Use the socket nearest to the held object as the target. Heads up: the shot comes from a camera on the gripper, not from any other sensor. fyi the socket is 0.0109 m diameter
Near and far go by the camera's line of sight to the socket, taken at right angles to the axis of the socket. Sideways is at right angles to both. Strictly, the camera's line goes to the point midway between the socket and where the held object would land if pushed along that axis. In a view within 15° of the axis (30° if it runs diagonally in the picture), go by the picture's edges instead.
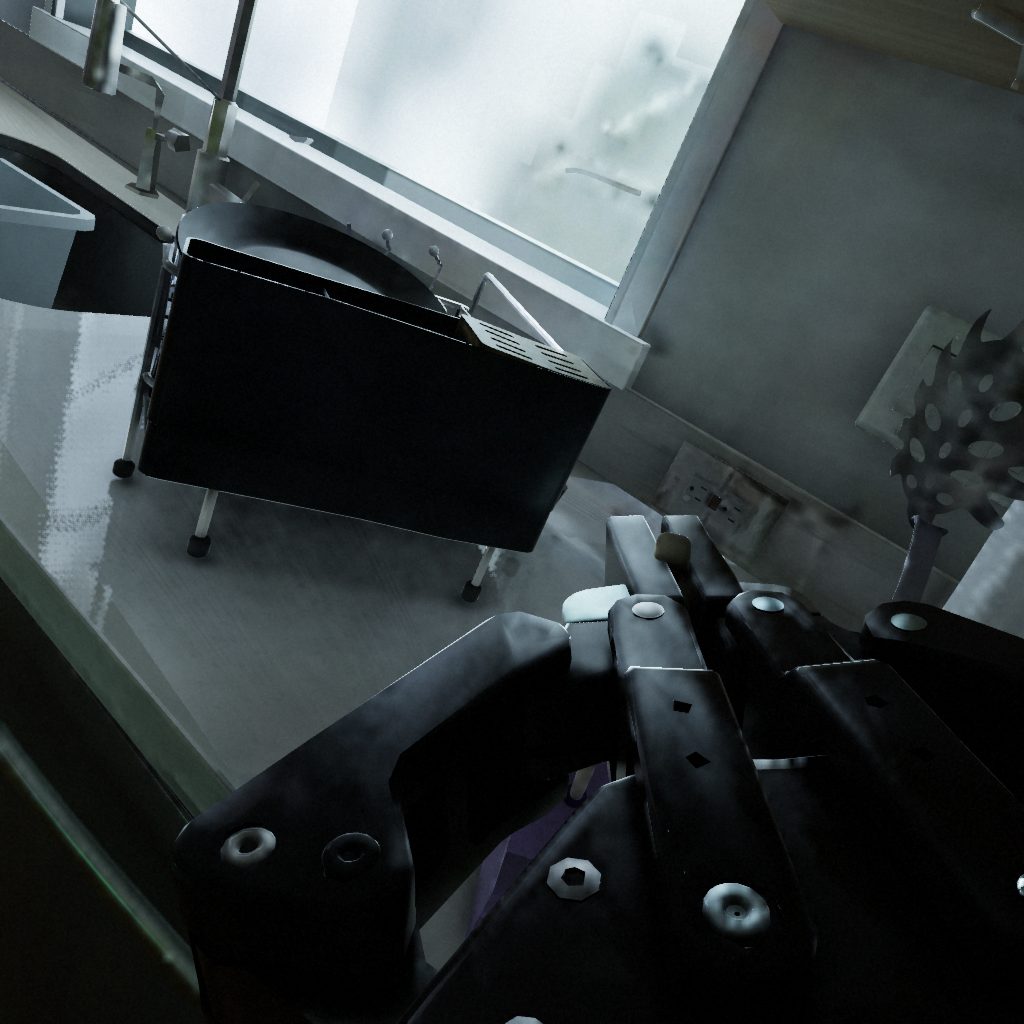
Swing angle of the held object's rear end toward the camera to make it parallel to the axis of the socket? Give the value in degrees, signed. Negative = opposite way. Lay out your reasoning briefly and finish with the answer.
Leading end at x=576, y=793
50 mm back along its center line: x=587, y=766
If it were straight, that would be at x=604, y=724
The difference has a component of 40.3 px toward the camera
At about 2.27 px/mm, that's 40.3 / 2.27 = 17.8 mm
Its rear end leans asin(17.8 / 50) = 21° that way, so its leading end points away from the camera
Answer: -21

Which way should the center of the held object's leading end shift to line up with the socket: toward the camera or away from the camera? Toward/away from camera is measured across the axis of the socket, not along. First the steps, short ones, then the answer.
Leading end at x=576, y=793, socket at x=574, y=796
Gap along the axis ≈ 5.2 mm
Pushed straight in, it lands at x=573, y=800
Its miss has a component of 4.2 px toward the camera
Scale that way ≈ 2.11 px/mm
Offset = 4.2 / 2.11 = 2.0 mm
Answer: away
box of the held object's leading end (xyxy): [569, 787, 582, 800]
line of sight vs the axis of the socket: 32°
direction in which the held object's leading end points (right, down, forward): [-0.01, 0.50, 0.87]
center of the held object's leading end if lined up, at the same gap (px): x=577, y=789
